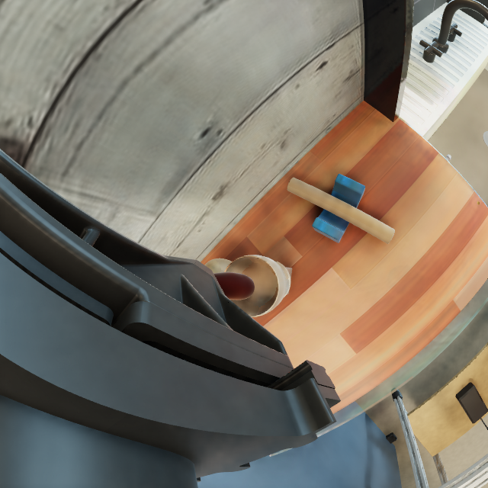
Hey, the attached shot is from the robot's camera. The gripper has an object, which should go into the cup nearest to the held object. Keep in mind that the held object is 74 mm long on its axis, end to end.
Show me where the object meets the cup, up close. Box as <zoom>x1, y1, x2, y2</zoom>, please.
<zoom>180, 220, 310, 350</zoom>
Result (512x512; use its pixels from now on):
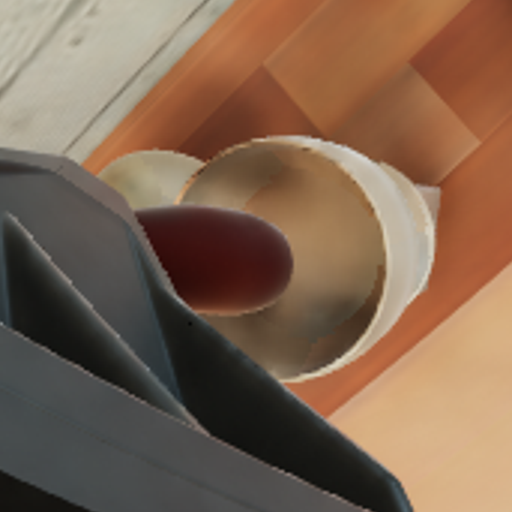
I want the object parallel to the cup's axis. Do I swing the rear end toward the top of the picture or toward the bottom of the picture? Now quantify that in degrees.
9° down
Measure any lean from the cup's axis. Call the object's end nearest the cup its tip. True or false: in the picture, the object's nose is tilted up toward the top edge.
False
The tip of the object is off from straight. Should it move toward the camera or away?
away
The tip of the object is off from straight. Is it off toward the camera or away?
toward
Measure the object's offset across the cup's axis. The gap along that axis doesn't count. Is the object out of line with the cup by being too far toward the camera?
No
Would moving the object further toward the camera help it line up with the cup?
Yes
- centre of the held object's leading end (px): (255, 264)
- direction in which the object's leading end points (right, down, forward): [0.49, 0.20, 0.85]
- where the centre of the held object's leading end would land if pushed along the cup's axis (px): (260, 263)
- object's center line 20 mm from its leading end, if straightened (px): (210, 275)
